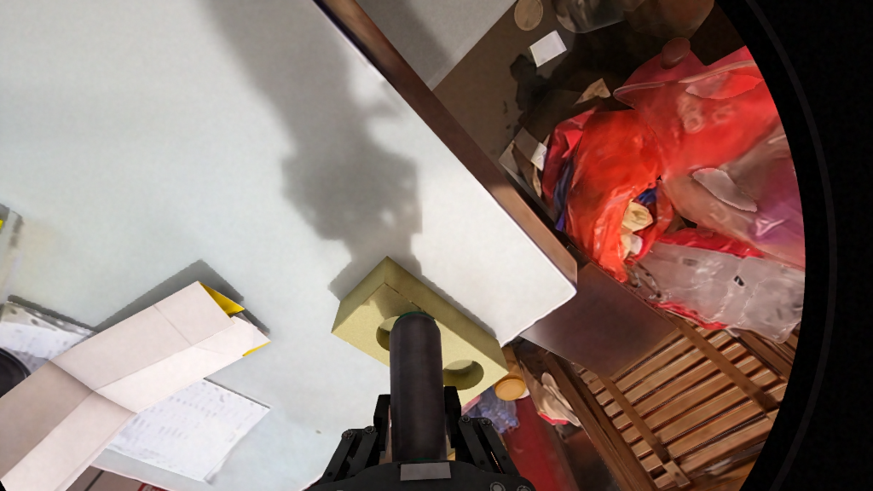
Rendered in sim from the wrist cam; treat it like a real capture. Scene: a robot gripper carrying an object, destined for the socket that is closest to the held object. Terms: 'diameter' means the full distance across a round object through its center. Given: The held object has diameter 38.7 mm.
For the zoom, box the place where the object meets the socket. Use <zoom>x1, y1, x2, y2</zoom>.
<zoom>290, 201, 580, 491</zoom>
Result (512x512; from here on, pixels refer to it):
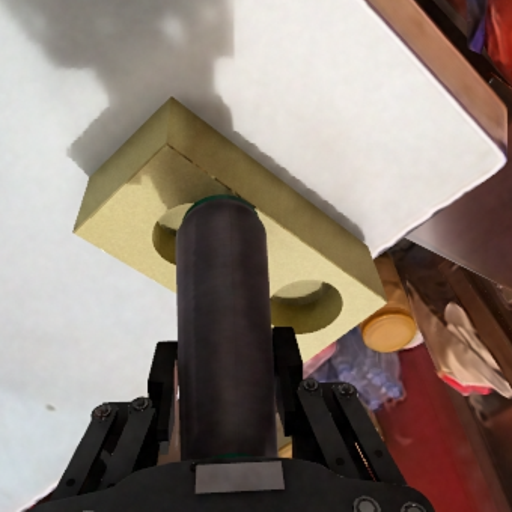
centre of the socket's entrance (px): (195, 236)
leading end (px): (221, 226)
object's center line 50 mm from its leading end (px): (224, 320)
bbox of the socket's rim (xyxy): [151, 202, 238, 268]
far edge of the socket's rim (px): (196, 268)
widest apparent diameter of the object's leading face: 78 px
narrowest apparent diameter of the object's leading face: 61 px
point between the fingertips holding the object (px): (225, 355)
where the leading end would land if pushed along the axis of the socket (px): (220, 215)
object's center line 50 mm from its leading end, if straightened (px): (224, 322)
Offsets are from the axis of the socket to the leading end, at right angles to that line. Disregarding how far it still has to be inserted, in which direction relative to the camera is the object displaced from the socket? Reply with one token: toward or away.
toward
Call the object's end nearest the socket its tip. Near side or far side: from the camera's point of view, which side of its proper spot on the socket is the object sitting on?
Near side
